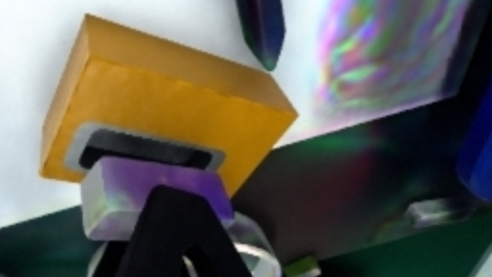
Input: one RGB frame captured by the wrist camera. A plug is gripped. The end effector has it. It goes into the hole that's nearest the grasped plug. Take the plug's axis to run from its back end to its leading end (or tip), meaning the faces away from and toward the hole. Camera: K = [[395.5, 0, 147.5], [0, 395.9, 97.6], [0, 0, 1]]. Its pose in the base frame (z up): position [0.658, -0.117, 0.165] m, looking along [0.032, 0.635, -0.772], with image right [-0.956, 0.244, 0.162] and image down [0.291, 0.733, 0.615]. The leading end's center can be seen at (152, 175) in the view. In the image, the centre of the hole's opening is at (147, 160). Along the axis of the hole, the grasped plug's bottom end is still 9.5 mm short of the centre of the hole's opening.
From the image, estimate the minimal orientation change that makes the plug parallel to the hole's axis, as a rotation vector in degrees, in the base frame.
[9, 0, 0]
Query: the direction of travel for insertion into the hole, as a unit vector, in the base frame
[0.00, 0.00, -1.00]
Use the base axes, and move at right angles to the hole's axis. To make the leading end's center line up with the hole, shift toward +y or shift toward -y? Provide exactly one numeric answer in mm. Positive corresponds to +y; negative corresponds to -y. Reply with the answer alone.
4.4
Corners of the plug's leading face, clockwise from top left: (101, 150), (219, 168), (192, 194), (77, 181)
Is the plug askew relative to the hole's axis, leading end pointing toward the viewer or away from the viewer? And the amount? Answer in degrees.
Toward, 9 degrees
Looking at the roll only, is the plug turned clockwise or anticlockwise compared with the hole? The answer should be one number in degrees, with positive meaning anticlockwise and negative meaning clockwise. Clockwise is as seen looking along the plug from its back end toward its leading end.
-4
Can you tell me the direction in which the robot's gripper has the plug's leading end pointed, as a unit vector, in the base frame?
[0.00, -0.16, -0.99]
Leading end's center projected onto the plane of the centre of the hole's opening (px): (146, 149)
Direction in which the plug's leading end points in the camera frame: [-0.20, -0.73, 0.66]
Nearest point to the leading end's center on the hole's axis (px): (153, 185)
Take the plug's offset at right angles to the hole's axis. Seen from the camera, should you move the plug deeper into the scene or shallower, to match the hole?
Deeper
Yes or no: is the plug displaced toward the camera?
Yes
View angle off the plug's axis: 60 degrees
